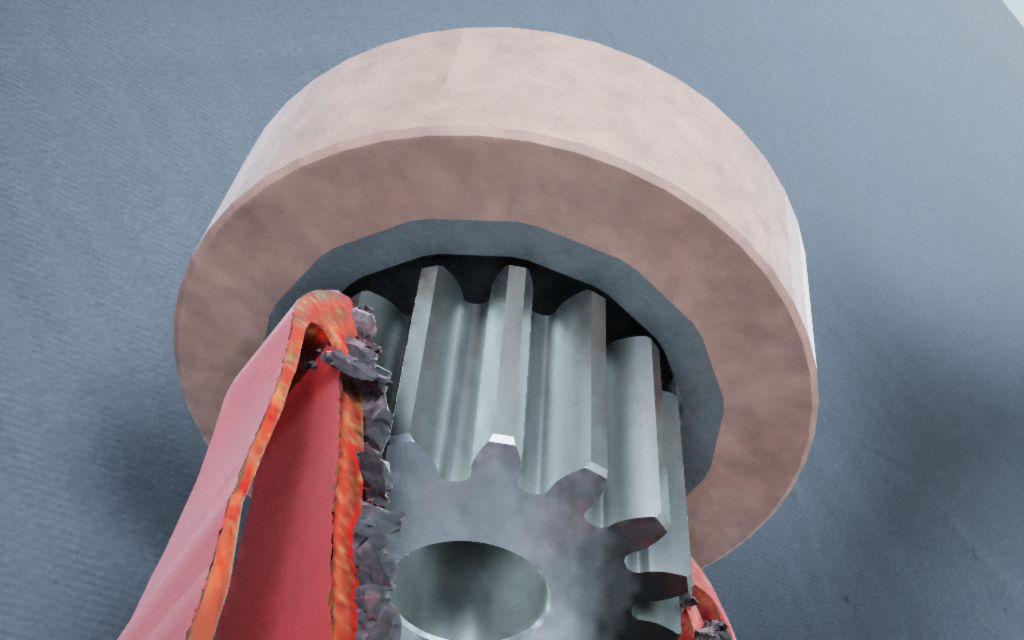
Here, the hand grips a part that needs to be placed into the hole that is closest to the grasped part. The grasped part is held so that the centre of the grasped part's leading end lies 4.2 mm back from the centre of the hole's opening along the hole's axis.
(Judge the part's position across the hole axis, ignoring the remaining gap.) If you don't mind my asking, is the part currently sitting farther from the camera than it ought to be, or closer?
closer

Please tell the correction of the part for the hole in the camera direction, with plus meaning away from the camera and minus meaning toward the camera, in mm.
+3 mm
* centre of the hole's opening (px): (487, 409)
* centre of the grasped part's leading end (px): (486, 414)
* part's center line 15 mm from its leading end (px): (475, 516)
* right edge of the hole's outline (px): (677, 448)
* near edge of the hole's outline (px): (518, 258)
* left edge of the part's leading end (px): (295, 385)
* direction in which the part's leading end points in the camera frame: [0.05, -0.62, 0.78]
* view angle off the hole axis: 45 degrees
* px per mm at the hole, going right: 8.6
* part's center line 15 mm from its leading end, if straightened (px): (464, 517)
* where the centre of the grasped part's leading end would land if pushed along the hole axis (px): (491, 389)
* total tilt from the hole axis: 4 degrees
